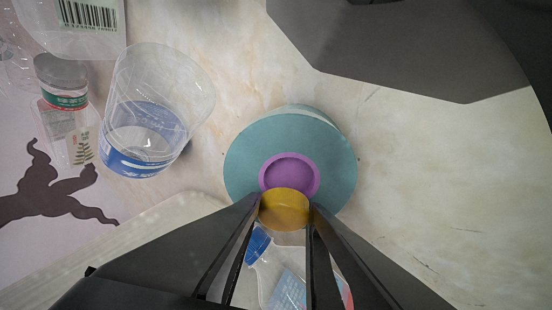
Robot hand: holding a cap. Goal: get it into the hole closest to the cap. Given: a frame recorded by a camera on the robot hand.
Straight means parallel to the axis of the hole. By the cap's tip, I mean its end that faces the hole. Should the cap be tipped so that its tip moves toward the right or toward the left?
Its tip should move toward the left.
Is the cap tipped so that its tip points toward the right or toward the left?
Its tip points toward the right.
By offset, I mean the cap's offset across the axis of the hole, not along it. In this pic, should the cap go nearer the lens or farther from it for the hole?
Nearer
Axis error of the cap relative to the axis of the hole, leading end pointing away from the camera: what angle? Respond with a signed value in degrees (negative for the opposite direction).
-16.3
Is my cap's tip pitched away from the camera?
No.
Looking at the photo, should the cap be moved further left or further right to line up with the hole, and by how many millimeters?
Further right, 3 mm
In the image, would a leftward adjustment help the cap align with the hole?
No
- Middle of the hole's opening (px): (288, 180)
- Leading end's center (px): (283, 203)
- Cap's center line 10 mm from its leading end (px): (282, 218)
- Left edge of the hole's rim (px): (263, 180)
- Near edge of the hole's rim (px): (289, 157)
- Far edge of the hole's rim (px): (288, 201)
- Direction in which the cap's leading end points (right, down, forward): [0.10, -0.64, 0.76]
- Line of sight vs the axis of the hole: 31.2°
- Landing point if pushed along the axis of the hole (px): (284, 198)
